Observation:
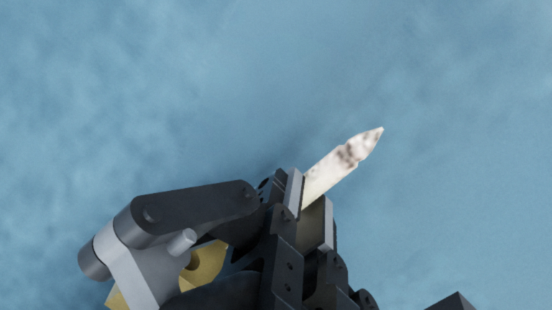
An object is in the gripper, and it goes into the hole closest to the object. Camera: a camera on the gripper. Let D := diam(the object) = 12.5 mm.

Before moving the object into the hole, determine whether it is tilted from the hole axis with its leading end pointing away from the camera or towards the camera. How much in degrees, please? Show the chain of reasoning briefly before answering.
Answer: If it were straight, the object would be seen about 47° from end-on
It's seen about 58° from end-on
Its rear end leans 58 - 47 = 11° away from the camera, so its leading end points towards the camera
So: Towards, 11 degrees
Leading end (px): (228, 251)
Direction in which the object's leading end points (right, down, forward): [-0.71, 0.61, 0.34]
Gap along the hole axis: 25.9 mm
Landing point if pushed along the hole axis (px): (199, 272)
